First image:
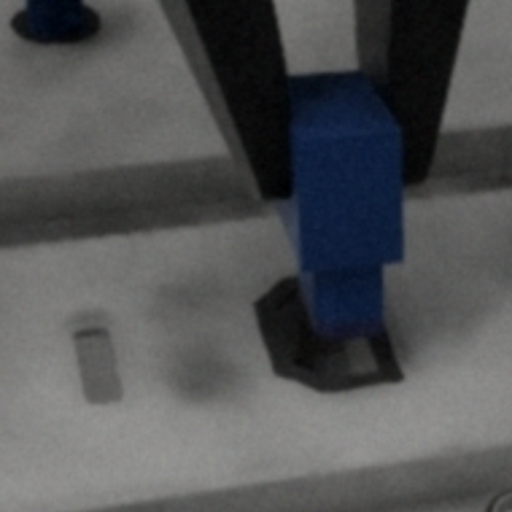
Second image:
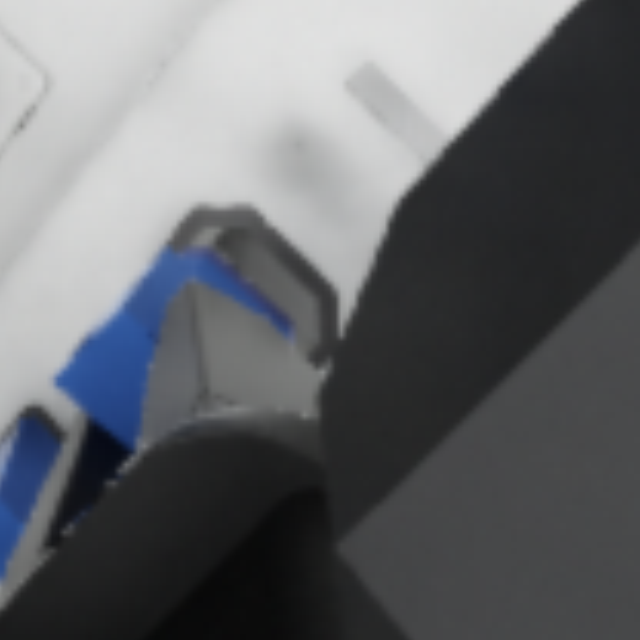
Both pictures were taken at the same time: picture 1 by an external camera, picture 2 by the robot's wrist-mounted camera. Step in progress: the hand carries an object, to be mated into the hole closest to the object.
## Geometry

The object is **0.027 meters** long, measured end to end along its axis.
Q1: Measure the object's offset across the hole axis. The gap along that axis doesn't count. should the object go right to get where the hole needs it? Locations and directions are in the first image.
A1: no
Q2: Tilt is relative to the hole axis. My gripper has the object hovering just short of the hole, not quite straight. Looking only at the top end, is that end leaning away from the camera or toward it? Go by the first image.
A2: Away from the camera.
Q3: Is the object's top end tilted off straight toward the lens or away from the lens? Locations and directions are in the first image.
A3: Away from the lens, 12 degrees.
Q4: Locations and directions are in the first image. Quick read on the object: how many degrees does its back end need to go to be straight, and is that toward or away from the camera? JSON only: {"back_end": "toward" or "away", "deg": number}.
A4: {"back_end": "toward", "deg": 12}
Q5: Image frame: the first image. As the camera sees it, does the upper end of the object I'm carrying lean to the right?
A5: No
